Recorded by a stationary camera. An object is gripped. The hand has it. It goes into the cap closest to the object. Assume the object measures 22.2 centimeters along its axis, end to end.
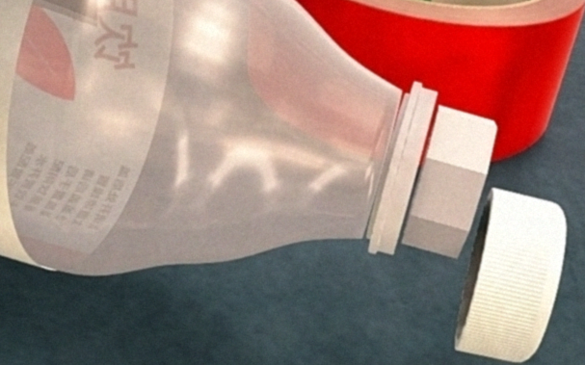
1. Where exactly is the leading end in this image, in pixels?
(476, 189)

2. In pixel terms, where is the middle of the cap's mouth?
(473, 269)

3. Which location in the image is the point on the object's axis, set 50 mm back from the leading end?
(210, 115)

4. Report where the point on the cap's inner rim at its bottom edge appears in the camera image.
(457, 339)

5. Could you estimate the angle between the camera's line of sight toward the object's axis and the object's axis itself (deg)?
85°

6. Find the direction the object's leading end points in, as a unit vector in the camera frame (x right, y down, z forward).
[0.96, 0.26, 0.05]

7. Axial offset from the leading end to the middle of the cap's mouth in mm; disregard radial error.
3.1 mm

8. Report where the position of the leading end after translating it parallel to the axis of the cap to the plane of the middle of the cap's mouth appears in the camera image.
(492, 193)

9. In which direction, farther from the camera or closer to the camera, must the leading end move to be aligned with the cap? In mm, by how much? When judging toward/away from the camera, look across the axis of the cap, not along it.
Hard to tell from this view: probably between 1.0 mm farther and 11.0 mm farther. I'd look again from closer, or from another side.

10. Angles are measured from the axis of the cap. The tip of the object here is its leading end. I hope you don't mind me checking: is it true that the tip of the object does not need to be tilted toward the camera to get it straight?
No

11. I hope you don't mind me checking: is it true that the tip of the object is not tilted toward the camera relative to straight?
Yes

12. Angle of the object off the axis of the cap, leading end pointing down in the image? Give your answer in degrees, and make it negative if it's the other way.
3

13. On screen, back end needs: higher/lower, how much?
Lower, 3°

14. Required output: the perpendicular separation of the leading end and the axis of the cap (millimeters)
15.6 mm
